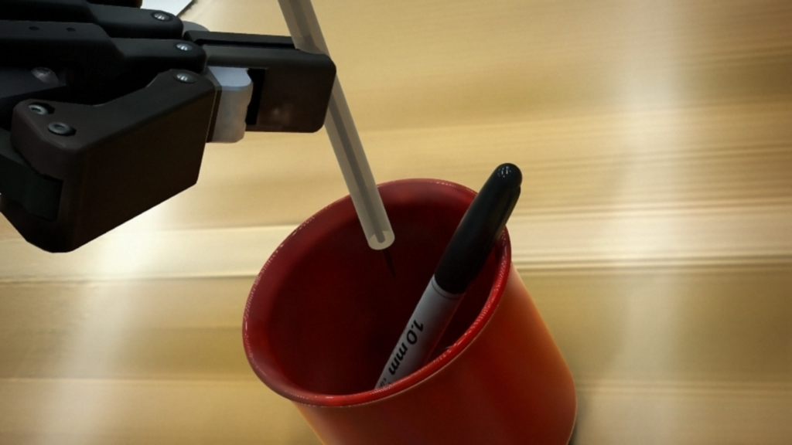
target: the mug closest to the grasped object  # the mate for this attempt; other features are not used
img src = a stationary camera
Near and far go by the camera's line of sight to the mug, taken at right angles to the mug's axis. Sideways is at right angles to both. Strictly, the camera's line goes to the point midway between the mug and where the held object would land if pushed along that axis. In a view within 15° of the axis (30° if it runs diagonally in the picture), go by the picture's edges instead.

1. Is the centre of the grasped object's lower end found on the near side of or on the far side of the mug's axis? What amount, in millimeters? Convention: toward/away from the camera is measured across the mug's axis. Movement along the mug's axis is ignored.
5.8 mm to the near side

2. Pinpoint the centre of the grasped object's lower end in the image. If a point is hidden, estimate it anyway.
(395, 278)

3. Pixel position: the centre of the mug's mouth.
(371, 283)

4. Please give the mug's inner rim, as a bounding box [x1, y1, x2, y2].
[249, 182, 498, 395]

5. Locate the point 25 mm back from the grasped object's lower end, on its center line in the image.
(373, 218)

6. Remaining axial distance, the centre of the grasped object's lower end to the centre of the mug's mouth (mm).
1.8 mm

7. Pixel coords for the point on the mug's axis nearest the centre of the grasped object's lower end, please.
(369, 279)

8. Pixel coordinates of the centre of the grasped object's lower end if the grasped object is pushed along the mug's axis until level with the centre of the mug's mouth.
(397, 281)

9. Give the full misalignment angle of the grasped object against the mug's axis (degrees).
9
